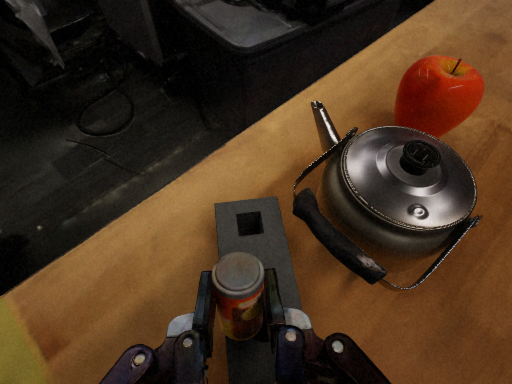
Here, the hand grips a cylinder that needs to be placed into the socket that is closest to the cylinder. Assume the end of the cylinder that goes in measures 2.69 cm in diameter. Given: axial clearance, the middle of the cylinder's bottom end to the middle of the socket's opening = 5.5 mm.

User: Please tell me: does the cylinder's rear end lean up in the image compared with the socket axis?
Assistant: yes
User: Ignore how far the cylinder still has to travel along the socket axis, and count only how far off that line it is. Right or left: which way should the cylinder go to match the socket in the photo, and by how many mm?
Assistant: Right, 15 mm
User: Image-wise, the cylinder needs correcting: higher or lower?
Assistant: Higher
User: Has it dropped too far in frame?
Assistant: Yes
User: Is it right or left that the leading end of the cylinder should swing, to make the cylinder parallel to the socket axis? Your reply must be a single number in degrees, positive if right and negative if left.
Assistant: -1
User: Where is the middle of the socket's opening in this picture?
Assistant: (264, 318)
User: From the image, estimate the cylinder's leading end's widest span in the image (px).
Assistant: 44
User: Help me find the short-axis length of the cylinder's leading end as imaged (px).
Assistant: 41
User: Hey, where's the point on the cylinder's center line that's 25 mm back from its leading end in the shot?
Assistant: (239, 297)
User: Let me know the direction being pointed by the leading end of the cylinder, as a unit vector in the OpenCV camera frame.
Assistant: [0.00, 0.78, 0.63]
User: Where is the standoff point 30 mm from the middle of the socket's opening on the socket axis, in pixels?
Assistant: (266, 308)
